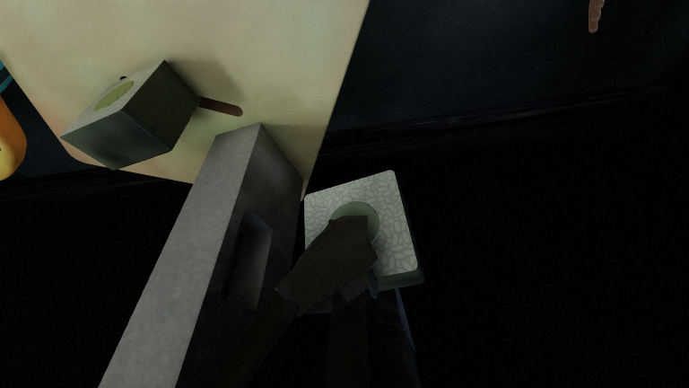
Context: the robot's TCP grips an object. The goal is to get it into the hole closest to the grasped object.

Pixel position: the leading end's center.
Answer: (317, 247)
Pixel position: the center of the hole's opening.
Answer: (250, 257)
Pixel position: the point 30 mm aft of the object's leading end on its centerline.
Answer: (390, 229)
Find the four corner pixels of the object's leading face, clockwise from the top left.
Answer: (303, 195), (324, 216), (331, 300), (305, 291)
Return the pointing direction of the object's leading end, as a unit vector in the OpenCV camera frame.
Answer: [-0.93, 0.27, 0.24]
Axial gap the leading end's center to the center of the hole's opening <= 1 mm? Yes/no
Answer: no
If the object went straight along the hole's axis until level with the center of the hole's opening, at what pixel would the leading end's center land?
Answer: (250, 256)
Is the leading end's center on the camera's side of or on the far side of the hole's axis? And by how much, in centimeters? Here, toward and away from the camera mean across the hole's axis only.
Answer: camera's side, 0.06 cm
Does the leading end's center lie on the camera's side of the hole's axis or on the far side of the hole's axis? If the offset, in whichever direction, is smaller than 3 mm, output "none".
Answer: none
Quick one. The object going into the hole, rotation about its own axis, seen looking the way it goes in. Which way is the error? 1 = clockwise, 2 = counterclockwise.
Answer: 2
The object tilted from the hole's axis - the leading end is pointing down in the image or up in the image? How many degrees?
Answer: down, 5.1 degrees
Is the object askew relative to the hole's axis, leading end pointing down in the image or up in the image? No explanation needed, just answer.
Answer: down
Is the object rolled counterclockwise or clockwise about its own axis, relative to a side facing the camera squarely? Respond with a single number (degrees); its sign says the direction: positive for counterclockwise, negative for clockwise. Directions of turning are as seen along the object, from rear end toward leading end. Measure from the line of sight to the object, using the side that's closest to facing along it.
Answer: -22.7
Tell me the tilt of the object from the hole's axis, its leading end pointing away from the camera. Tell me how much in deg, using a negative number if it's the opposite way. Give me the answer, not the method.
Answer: -0.9
